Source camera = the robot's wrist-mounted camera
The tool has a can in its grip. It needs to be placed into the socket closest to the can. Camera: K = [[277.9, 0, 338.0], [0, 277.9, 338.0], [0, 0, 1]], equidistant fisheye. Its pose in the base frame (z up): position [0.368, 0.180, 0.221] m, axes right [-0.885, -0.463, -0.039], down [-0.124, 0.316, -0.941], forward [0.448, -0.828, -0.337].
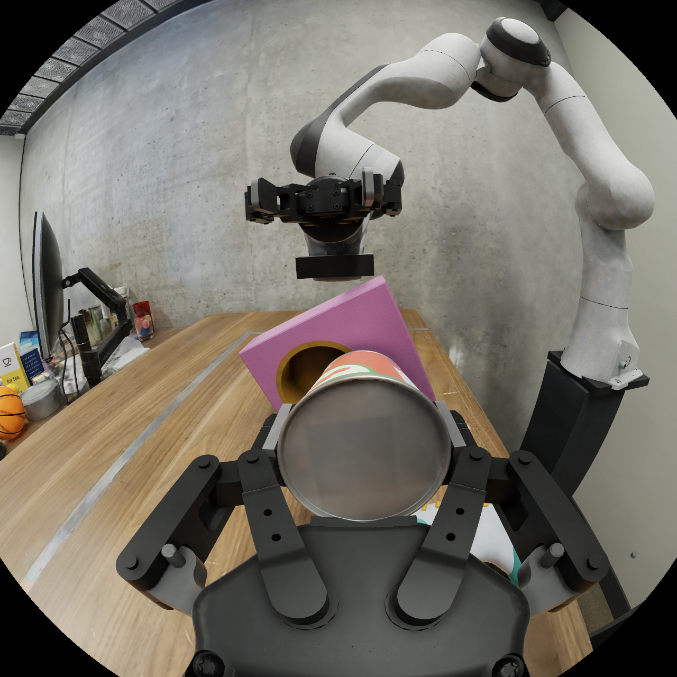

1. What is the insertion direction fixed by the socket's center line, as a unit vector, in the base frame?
[0.40, -0.92, 0.00]
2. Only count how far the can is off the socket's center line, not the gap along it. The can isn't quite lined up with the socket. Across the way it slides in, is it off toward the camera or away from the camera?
toward
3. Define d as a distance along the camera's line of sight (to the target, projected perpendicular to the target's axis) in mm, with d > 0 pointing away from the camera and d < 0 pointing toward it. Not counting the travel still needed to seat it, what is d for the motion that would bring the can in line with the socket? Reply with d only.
4
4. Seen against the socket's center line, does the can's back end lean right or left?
left
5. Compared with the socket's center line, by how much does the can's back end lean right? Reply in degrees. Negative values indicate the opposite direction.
-2
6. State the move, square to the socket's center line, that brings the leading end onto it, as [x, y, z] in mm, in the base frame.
[27.6, 12.2, -0.5]
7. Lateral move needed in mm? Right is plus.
-30 mm
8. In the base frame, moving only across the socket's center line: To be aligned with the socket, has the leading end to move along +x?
yes
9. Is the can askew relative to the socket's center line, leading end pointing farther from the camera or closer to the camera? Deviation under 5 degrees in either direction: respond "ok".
farther
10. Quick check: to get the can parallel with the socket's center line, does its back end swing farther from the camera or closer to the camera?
farther
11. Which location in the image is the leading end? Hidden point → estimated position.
(363, 395)
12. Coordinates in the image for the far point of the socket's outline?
(321, 420)
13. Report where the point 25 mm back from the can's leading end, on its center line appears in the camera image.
(363, 405)
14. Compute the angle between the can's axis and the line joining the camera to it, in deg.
14
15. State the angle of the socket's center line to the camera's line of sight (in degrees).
31
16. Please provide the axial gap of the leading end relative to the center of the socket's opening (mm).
14
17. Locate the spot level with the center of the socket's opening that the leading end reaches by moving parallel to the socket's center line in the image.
(362, 385)
